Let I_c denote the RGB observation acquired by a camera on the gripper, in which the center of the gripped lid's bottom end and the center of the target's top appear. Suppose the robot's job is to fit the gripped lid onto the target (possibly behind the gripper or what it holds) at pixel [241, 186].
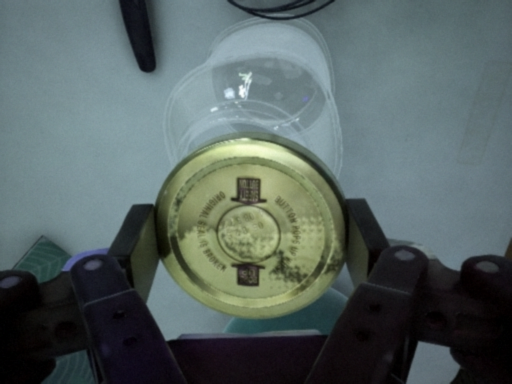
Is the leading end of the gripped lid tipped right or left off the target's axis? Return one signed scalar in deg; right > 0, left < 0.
1.9
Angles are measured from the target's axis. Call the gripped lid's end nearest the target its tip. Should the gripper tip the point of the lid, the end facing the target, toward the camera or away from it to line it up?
Toward the camera
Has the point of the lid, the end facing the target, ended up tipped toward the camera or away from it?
Away from it
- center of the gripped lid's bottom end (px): (252, 224)
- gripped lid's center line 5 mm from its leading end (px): (250, 230)
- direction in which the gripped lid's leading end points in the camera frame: [0.11, -0.34, 0.93]
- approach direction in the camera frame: [0.10, -0.47, 0.88]
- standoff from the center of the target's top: 27 mm
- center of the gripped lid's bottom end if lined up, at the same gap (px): (231, 221)
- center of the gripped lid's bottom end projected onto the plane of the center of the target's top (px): (259, 188)
